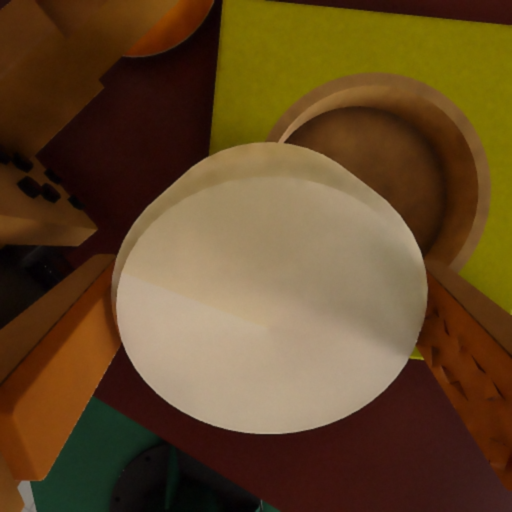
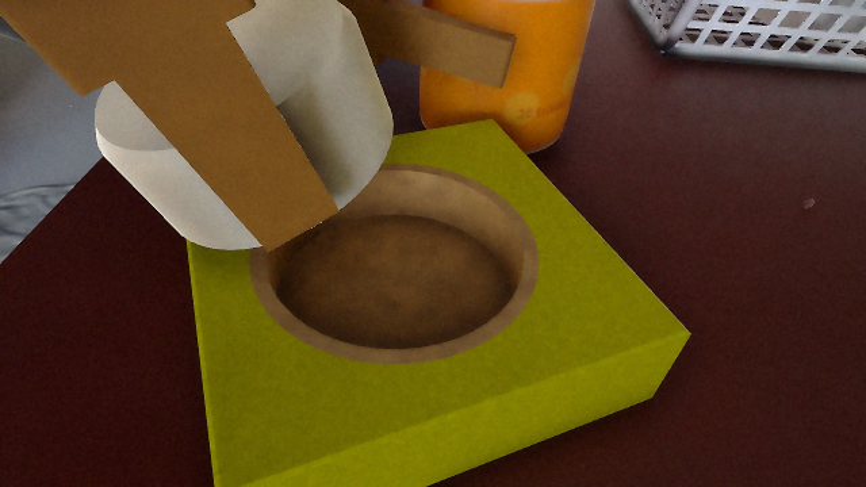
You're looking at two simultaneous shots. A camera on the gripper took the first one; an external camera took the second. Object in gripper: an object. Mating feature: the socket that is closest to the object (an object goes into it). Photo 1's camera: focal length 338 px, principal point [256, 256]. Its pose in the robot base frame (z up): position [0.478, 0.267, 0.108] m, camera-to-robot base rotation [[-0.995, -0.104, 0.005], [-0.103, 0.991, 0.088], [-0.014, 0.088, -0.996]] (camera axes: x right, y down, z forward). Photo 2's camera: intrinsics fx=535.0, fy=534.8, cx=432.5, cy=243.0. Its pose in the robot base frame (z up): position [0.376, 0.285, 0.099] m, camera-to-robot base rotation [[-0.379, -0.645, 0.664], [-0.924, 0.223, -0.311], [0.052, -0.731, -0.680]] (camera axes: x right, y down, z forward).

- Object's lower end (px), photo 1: [266, 264]
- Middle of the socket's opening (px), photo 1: [370, 196]
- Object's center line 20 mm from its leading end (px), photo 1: [268, 316]
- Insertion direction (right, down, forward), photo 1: [0.01, -0.09, 1.00]
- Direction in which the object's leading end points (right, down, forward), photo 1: [0.01, -0.40, 0.91]
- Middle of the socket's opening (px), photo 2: [396, 244]
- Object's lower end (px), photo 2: [277, 152]
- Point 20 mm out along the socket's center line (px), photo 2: [397, 164]
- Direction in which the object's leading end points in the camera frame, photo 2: [0.23, 0.60, 0.77]
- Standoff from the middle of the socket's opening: 11.0 mm
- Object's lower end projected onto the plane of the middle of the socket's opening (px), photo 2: [284, 193]
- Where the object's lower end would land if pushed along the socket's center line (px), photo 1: [265, 259]
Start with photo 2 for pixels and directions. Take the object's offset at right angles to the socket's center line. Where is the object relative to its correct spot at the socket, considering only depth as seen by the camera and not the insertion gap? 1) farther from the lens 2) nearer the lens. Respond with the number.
1
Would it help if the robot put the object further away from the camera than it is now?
No
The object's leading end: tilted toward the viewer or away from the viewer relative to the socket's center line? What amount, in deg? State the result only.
Away, 6°
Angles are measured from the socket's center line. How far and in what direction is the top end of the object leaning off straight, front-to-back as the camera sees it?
6° toward the camera
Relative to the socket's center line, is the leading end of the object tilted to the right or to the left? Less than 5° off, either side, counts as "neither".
Right
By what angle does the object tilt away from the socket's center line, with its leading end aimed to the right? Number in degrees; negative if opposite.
18
